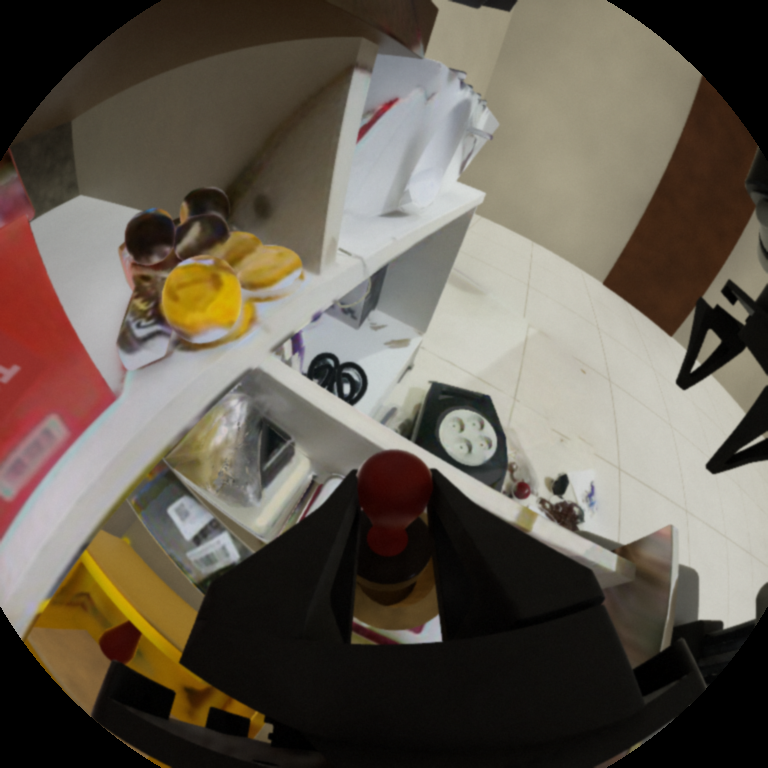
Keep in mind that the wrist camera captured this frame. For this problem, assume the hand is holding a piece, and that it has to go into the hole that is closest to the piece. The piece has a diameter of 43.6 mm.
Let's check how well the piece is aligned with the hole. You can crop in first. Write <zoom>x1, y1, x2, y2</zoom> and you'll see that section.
<zoom>250, 440, 470, 660</zoom>
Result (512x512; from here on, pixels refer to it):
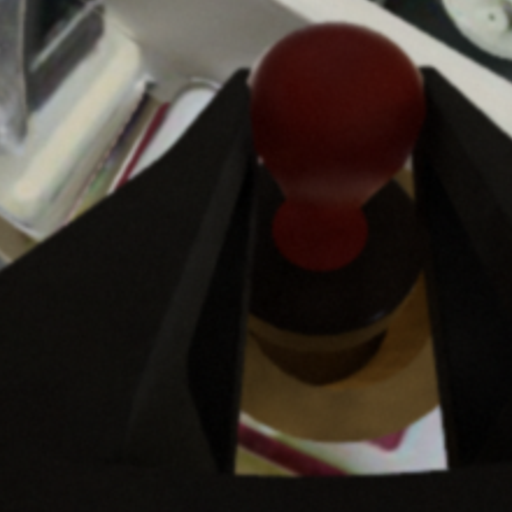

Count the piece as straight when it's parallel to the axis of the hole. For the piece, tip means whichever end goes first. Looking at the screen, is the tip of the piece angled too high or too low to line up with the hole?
Too low

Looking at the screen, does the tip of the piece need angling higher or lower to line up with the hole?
Higher

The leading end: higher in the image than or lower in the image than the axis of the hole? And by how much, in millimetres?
Higher, 6.2 mm
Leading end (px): (315, 261)
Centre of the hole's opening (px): (343, 293)
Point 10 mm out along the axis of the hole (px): (355, 288)
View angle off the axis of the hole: 16°
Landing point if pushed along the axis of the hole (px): (307, 266)
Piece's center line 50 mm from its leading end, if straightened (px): (385, 213)
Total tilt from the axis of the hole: 17°
